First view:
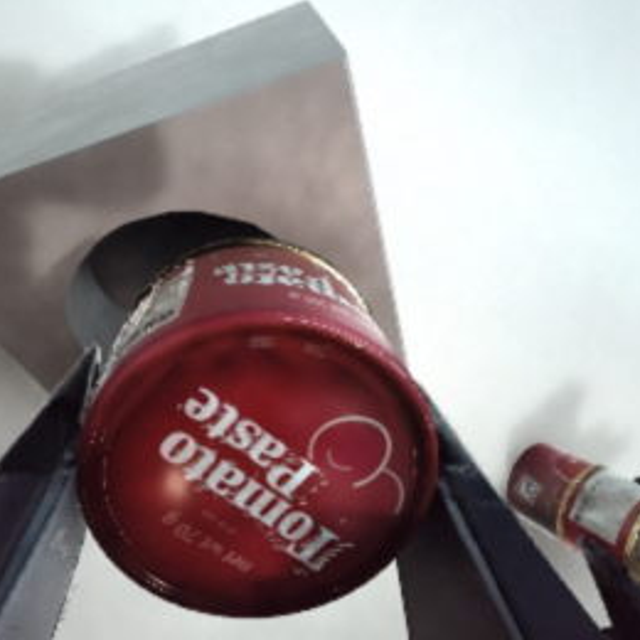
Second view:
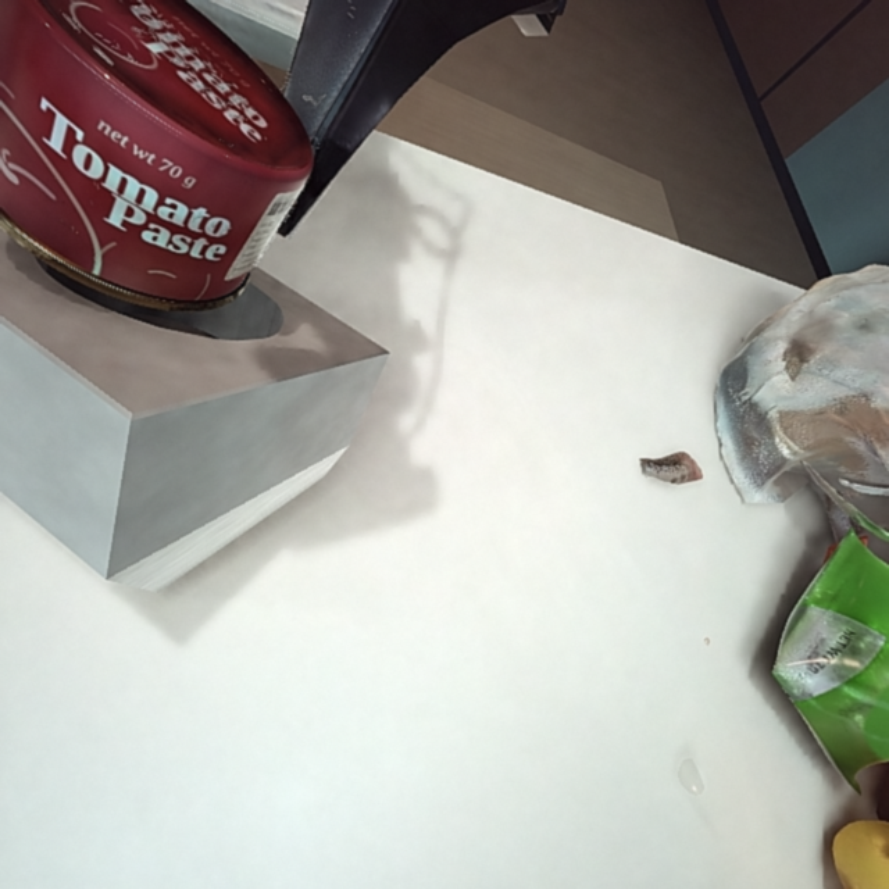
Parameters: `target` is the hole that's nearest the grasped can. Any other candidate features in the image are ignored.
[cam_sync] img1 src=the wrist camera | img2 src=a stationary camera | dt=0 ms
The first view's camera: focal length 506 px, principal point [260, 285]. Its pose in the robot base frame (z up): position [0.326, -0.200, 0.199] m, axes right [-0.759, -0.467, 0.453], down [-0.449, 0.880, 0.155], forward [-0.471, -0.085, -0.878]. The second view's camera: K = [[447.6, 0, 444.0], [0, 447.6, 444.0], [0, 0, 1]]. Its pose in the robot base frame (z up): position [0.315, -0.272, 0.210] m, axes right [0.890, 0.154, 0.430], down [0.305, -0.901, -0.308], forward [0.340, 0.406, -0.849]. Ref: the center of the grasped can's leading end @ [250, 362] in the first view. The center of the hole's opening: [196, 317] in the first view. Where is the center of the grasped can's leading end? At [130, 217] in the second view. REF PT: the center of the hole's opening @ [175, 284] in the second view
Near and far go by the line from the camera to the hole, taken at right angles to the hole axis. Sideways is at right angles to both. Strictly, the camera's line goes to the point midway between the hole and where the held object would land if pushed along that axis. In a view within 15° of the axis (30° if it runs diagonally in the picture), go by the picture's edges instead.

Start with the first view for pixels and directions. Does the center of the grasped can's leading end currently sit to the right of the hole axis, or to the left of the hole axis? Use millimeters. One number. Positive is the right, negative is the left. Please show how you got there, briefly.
Leading end at [250, 362], hole at [196, 317]
Gap along the axis ≈ 13.9 mm
Pushed straight in, it lands at [246, 317]
Its miss has a component of 49.6 px to the right
Scale that way ≈ 4.32 px/mm
Offset = 49.6 / 4.32 = 11.5 mm
Answer: 11.5

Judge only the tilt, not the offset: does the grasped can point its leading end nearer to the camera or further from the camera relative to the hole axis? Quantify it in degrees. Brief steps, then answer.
If it were straight, the grasped can would be seen about 49° from end-on
It's seen about 26° from end-on
Its tail end leans 49 - 26 = 23° nearer to the camera, so its leading end points further from the camera
Answer: further, 23°

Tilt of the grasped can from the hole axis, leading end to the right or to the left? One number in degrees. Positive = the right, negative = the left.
2
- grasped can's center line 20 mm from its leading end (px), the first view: [254, 413]
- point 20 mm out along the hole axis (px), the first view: [195, 386]
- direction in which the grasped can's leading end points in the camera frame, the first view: [-0.05, -0.30, 0.95]
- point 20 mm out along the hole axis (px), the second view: [188, 207]
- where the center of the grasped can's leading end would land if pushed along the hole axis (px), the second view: [123, 274]
